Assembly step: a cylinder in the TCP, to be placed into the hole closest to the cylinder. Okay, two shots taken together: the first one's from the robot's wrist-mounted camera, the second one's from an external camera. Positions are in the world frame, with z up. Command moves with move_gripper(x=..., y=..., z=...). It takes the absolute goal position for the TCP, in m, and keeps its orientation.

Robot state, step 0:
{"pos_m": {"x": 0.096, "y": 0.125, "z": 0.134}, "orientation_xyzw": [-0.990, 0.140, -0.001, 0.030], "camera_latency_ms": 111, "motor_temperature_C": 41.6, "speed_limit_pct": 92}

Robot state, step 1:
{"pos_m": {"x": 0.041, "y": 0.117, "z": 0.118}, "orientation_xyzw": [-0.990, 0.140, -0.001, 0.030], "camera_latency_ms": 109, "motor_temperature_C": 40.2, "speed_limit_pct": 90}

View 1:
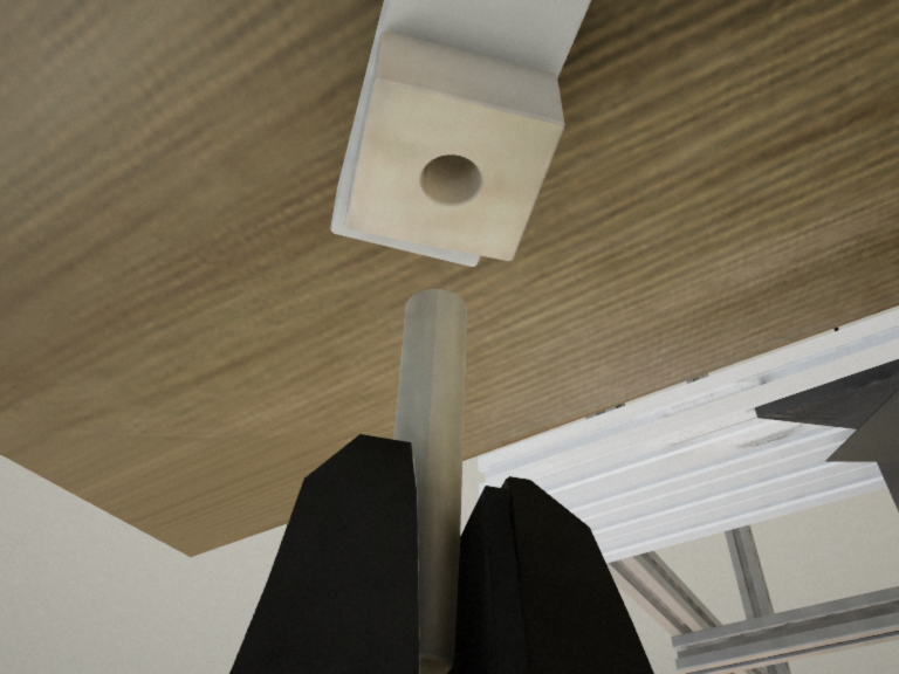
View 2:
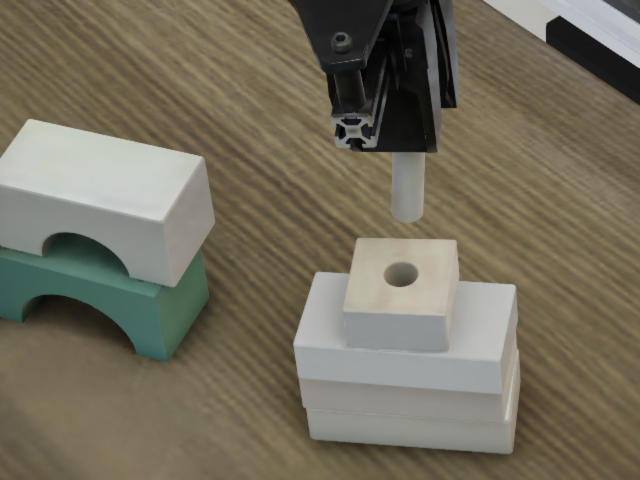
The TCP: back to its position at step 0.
move_gripper(x=0.096, y=0.125, z=0.134)
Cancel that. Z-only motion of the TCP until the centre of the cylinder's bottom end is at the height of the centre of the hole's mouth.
move_gripper(x=0.041, y=0.117, z=0.093)
